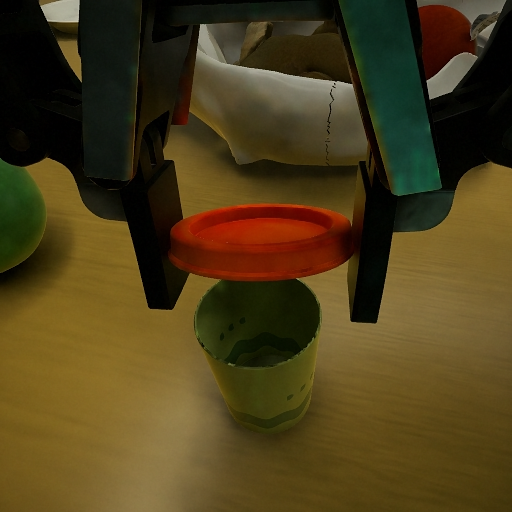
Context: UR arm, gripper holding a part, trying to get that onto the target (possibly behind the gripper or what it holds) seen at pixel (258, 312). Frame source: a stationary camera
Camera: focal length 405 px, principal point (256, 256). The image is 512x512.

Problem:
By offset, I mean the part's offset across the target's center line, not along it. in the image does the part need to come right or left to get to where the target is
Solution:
left

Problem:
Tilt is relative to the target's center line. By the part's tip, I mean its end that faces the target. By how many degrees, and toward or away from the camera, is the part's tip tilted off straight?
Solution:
22 degrees, toward the camera.

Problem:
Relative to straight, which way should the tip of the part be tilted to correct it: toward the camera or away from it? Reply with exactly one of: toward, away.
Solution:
away

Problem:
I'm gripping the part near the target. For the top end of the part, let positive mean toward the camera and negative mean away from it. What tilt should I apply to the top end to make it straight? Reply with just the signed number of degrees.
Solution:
22

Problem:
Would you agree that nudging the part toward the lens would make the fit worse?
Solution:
Yes

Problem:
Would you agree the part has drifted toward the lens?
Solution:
Yes

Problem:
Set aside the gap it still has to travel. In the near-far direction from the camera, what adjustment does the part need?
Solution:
Move it farther from the camera.
